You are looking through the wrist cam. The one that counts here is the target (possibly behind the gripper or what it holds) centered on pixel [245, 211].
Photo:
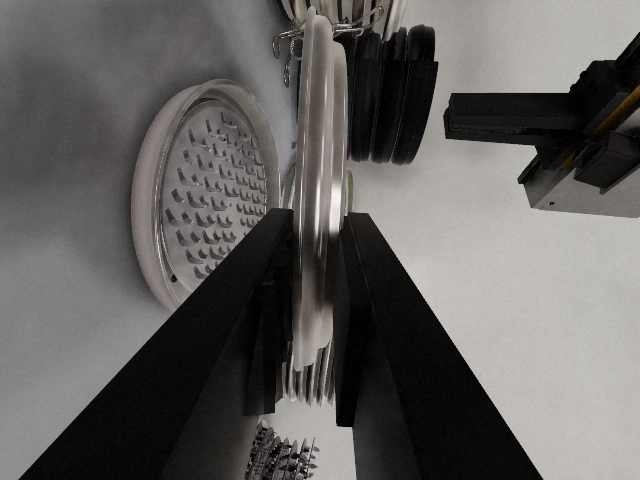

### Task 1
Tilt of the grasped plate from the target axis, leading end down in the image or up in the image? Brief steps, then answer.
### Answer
Leading end at (304, 206)
10 mm back along its center line: (324, 207)
If it were straight, that would be at (323, 208)
The difference has a component of 1.1 px up in the image
At about 1.95 px/mm, that's 1.1 / 1.95 = 0.6 mm
Its rear end leans asin(0.6 / 10) = 3° that way, so its leading end points down in the image
=> Down
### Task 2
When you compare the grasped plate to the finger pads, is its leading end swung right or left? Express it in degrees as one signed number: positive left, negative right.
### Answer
88
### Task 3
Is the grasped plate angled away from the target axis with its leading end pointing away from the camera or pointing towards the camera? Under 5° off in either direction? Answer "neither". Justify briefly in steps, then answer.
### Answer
If it were straight, the grasped plate would be seen about 77° from end-on
It's seen about 88° from end-on
Its rear end leans 88 - 77 = 11° away from the camera, so its leading end points towards the camera
=> Towards
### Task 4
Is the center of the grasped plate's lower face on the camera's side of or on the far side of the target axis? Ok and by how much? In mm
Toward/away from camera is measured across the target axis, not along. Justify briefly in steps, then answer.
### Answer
Leading end at (304, 206), target at (245, 211)
Gap along the axis ≈ 44.8 mm
Pushed straight on, it lands at (224, 197)
Its miss has a component of 21.1 px towards the camera
Scale that way ≈ 0.82 px/mm
Offset = 21.1 / 0.82 = 25.7 mm
=> Camera's side, 25.7 mm
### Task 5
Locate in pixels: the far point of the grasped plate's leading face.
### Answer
(307, 209)
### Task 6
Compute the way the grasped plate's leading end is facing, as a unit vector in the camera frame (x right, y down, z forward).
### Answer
[-1.00, -0.04, -0.03]
